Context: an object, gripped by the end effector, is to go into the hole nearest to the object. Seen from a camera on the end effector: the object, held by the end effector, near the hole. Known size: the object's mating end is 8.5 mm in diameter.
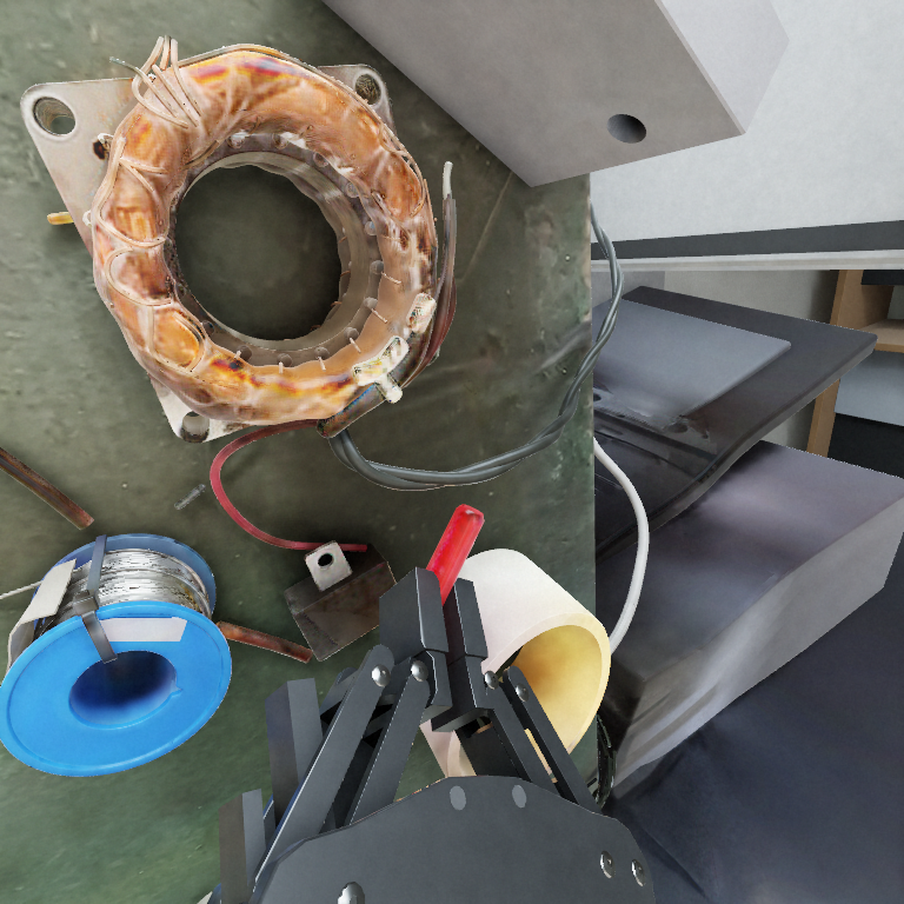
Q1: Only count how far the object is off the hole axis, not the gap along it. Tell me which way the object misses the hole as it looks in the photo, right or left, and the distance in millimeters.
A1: Right, 4.8 millimeters

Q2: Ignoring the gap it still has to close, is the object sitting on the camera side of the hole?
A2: Yes
